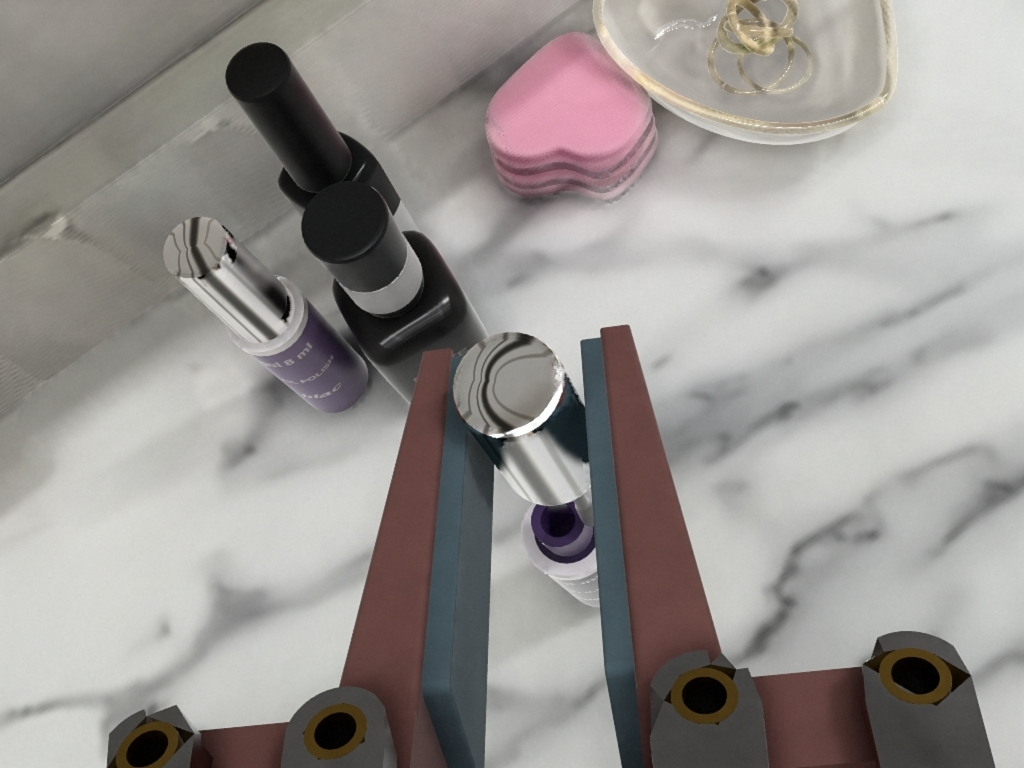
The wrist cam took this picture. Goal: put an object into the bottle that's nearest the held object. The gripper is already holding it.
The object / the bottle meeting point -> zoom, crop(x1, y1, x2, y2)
crop(510, 430, 680, 600)
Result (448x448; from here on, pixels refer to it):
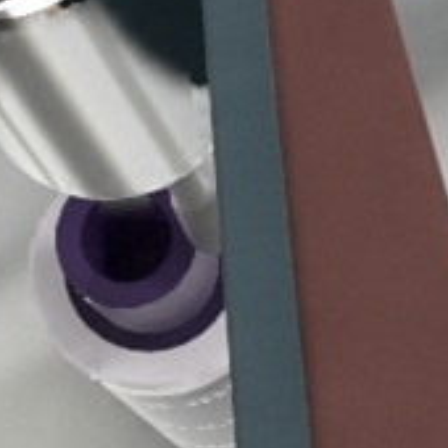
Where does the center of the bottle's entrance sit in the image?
(126, 236)
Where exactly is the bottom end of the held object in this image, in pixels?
(213, 229)
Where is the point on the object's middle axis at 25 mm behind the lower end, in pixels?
(165, 153)
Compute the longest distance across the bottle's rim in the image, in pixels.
93
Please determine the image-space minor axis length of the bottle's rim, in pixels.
90
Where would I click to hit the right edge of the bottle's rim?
(173, 235)
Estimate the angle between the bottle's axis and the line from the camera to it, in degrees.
14
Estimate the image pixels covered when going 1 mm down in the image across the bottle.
12.9
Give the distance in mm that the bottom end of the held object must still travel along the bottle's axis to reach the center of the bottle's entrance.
Can't tell exactly when looking along the axis: about 0 to 16 mm. A look from the side would help.
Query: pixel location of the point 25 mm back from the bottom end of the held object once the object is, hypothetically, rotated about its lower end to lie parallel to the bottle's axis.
(170, 154)
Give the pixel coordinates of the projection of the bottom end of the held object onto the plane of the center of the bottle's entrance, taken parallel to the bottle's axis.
(214, 231)
